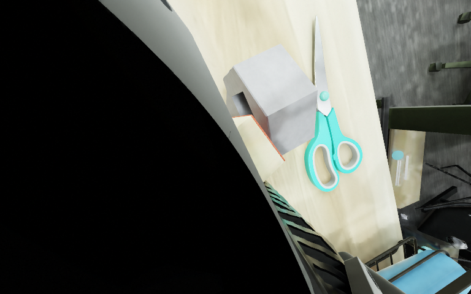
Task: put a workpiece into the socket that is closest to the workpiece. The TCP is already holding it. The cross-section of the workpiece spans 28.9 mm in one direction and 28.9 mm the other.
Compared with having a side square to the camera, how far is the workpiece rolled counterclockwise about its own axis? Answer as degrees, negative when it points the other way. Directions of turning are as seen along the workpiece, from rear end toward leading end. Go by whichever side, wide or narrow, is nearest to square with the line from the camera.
-20
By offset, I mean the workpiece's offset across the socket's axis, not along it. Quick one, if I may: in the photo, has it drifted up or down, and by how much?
Down, 13.7 mm
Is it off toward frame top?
No
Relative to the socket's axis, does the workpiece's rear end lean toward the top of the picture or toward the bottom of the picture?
down
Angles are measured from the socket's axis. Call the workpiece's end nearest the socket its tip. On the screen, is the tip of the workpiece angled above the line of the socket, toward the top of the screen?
Yes
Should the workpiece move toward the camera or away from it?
away
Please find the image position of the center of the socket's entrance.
(246, 116)
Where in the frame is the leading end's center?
(256, 136)
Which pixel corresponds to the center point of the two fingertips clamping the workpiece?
(241, 148)
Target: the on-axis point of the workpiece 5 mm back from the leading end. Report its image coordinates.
(249, 142)
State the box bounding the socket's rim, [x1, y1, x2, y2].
[231, 91, 264, 139]
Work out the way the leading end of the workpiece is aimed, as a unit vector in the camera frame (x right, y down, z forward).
[0.73, -0.66, 0.16]
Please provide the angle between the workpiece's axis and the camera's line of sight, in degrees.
74
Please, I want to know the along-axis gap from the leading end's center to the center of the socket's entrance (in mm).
6.2
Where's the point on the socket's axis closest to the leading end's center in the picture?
(238, 120)
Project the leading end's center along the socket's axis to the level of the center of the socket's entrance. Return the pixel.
(266, 131)
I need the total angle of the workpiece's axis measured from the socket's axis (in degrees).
14
